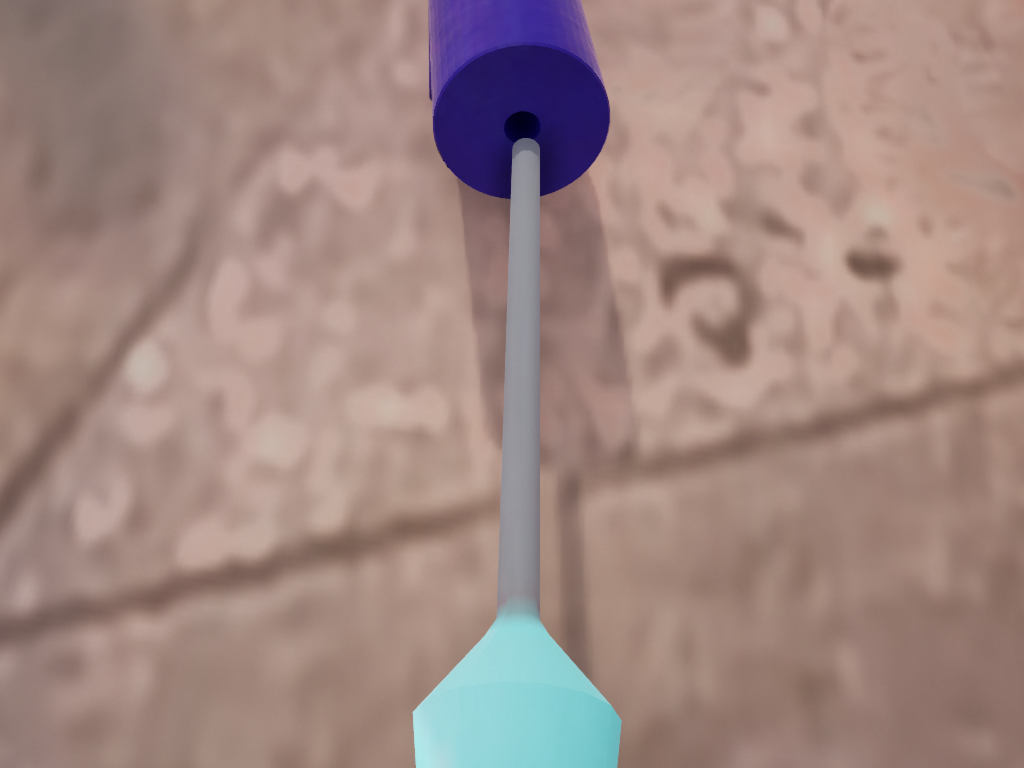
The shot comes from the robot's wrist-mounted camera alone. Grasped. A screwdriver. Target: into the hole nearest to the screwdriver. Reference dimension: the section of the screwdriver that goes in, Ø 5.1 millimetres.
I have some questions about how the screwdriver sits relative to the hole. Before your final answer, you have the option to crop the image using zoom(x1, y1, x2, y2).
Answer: zoom(440, 60, 630, 250)
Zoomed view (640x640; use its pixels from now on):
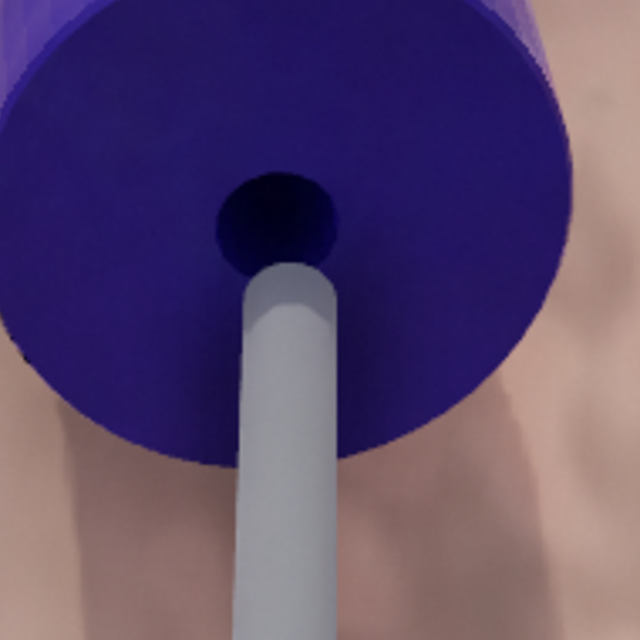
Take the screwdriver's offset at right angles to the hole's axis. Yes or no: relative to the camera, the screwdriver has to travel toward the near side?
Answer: Yes
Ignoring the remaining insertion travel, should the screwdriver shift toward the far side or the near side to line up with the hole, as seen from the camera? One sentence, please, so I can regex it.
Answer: It should shift toward the near side.
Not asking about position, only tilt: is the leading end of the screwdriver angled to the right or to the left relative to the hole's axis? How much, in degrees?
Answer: 5.7° right
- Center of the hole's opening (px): (277, 227)
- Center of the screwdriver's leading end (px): (290, 302)
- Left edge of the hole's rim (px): (215, 238)
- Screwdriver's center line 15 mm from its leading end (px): (287, 470)
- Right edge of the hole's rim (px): (339, 217)
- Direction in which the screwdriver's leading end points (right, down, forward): [0.02, -0.76, 0.65]
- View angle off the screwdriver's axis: 34.7°
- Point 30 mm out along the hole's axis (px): (329, 568)
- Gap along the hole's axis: 3.2 mm
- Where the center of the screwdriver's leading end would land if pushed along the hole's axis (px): (285, 269)
